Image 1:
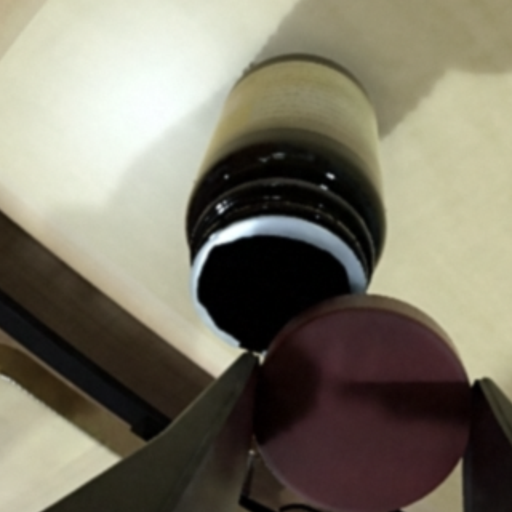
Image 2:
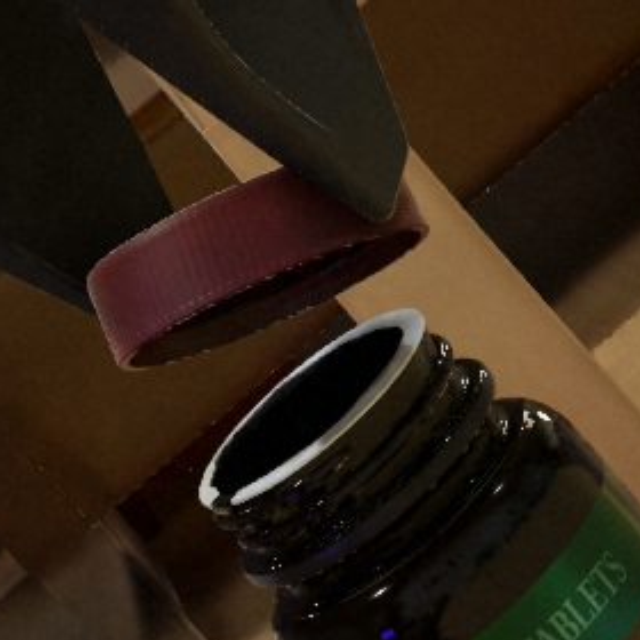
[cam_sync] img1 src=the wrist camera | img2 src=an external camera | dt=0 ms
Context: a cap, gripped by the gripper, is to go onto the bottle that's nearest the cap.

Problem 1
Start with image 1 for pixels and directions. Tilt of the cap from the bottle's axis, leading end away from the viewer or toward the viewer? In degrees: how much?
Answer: 27° away

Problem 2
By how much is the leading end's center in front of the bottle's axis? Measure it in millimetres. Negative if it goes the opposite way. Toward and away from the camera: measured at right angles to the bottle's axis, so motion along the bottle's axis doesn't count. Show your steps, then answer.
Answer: Image 1: leading end at (362,397), bottle at (277,294)
Image 2: leading end at (275,299), bottle at (308,405)
Let g be the gap along the axis, d the offset away from image 1's camera, and s the offset to the right in image 1
s ≈ 17.6 mm
In image 1 it looks 17.6 mm out along the axis: 0.62 g + 0.78 d - 0.08 s = 17.6
In image 2 it looks 12.1 mm out along the axis: 0.97 g - 0.18 d - 0.18 s = 12.1
Solving: g = 17.7 mm, d = 10.3 mm
So: -10.3

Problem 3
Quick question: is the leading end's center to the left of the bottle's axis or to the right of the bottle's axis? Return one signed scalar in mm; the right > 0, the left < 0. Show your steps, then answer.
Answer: Leading end at (362,397), bottle at (277,294)
Gap along the axis ≈ 17.8 mm
Pushed straight on, it lands at (360,336)
Its miss has a component of 85.1 px to the right
Scale that way ≈ 4.84 px/mm
Offset = 85.1 / 4.84 = 17.6 mm
So: 17.6

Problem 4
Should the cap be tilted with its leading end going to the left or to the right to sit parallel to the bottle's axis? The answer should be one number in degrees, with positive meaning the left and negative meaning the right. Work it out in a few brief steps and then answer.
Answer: Leading end at (362,397)
10 mm back along its center line: (362,416)
If it were straight, that would be at (363,437)
The difference has a component of 2.4 px to the left
At about 5.54 px/mm, that's 2.4 / 5.54 = 0.4 mm
Its tail end leans asin(0.4 / 10) = 2° that way, so its leading end points to the right
So: 2
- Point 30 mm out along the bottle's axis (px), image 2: (154,227)
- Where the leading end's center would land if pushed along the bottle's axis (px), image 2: (369,408)

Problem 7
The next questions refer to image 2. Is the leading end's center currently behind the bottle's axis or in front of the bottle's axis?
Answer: In front

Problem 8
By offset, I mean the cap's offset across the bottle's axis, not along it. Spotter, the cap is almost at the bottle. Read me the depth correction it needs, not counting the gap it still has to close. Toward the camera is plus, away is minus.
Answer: -19.7 mm
